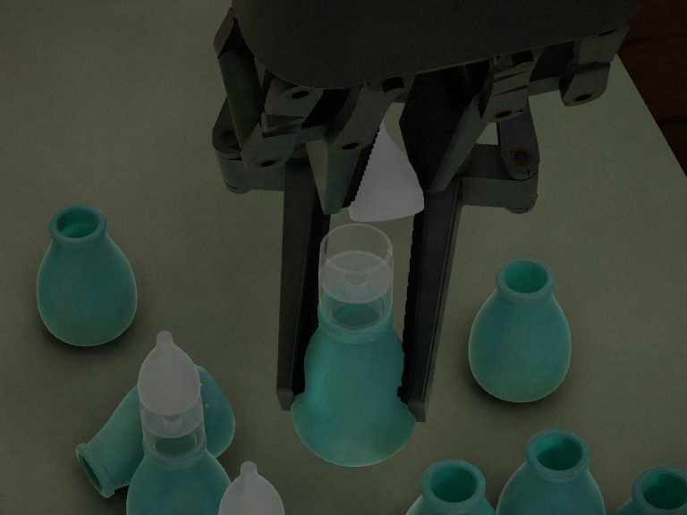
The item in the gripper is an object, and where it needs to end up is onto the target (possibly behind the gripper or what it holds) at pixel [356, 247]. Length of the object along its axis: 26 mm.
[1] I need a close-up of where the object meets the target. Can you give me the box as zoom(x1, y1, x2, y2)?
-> zoom(280, 90, 510, 320)
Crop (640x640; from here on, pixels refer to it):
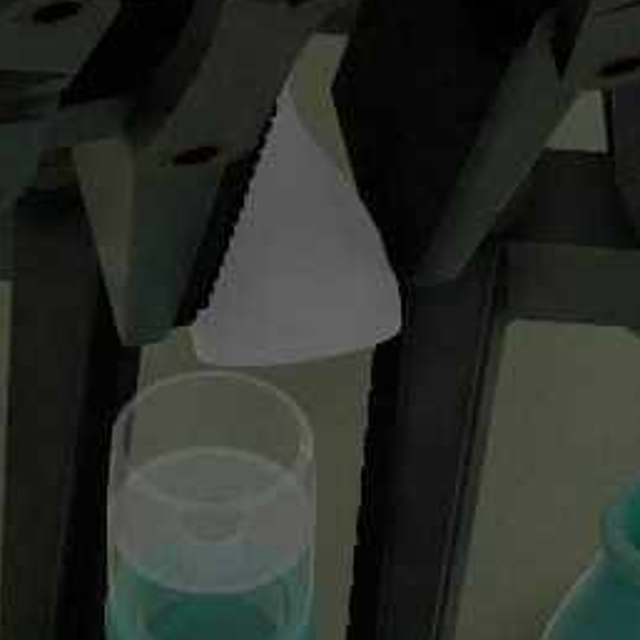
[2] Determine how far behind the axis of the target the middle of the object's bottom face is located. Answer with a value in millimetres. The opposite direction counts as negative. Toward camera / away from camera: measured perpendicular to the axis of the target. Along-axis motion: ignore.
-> 3.4
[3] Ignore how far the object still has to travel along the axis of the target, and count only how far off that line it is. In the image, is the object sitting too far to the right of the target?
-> Yes
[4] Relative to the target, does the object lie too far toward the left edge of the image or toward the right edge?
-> It lies too far toward the right edge.
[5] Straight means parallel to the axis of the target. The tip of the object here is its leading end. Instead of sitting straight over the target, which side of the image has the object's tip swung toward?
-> Right
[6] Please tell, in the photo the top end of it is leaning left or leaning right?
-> left
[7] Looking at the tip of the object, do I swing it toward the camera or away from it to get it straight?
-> Away
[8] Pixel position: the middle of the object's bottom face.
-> [299, 341]
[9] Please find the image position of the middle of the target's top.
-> [212, 438]
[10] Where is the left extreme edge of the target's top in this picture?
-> [110, 438]
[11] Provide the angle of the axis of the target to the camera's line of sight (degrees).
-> 45.1
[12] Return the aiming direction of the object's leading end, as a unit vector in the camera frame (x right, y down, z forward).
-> [0.14, 0.97, 0.21]
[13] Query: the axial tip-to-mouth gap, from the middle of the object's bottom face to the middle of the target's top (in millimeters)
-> 9.5
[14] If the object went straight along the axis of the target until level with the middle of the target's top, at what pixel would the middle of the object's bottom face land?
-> [298, 413]
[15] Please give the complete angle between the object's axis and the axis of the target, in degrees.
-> 33.7
